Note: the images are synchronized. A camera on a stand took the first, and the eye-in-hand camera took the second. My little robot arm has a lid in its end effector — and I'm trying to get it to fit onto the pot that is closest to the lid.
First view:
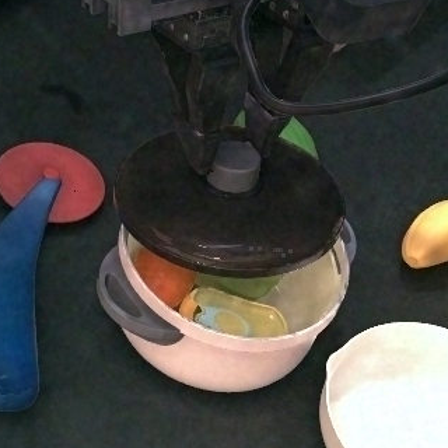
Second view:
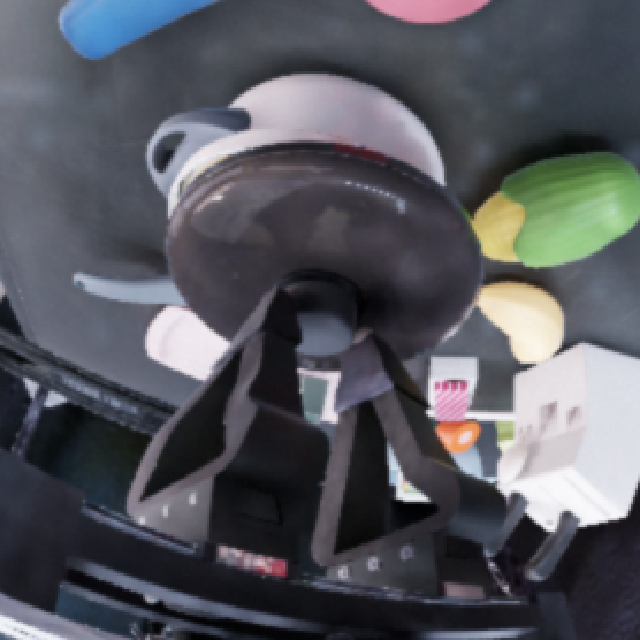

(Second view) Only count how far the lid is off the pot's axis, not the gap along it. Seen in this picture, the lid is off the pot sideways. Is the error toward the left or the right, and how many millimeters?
Toward the right, 8 mm

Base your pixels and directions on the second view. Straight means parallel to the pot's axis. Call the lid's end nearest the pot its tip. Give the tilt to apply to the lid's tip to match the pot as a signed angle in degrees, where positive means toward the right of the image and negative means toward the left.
+3°

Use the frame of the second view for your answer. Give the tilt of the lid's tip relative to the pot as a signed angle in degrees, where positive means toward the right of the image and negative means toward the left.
-3°

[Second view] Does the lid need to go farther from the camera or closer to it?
Farther from the camera, by 14 mm.

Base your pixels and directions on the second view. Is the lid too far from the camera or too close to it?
Too close to the camera, by 14 mm.

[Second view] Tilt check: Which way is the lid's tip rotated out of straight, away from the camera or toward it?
The tip is rotated 10° away from the camera.
